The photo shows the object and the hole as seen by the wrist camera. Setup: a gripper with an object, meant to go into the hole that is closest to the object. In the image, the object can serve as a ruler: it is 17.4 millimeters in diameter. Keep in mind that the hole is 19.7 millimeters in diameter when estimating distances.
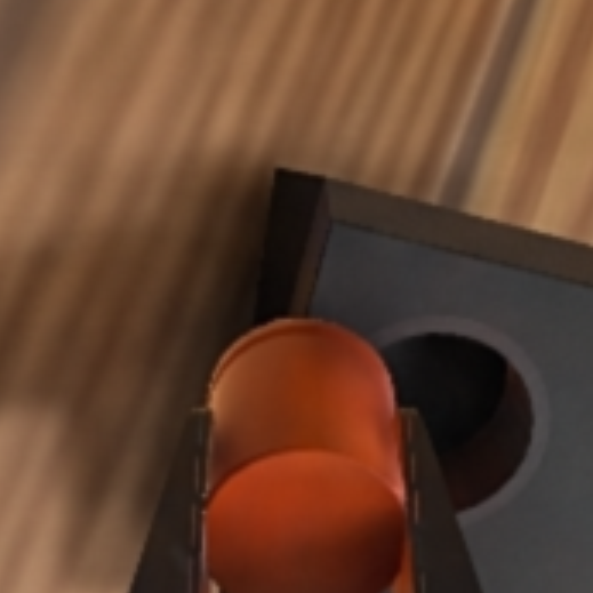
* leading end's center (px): [301, 401]
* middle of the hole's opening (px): [433, 428]
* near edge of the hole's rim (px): [420, 333]
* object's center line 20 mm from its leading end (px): [304, 515]
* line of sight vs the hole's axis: 25°

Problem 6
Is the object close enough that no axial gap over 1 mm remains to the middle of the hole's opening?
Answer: yes
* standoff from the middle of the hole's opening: 0.8 mm
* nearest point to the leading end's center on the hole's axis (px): [434, 431]
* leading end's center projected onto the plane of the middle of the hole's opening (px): [301, 398]

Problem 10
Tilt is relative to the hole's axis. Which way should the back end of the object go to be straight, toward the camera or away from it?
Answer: Toward the camera, by 4°.

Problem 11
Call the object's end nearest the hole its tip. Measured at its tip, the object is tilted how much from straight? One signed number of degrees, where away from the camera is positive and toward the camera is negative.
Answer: -4°

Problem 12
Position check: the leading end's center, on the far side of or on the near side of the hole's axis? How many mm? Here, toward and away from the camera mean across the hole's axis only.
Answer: near side, 5.3 mm

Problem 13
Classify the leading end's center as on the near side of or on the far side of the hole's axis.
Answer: near side

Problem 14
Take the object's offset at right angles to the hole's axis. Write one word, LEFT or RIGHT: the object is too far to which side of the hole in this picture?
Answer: LEFT

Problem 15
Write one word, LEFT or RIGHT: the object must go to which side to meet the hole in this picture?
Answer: RIGHT
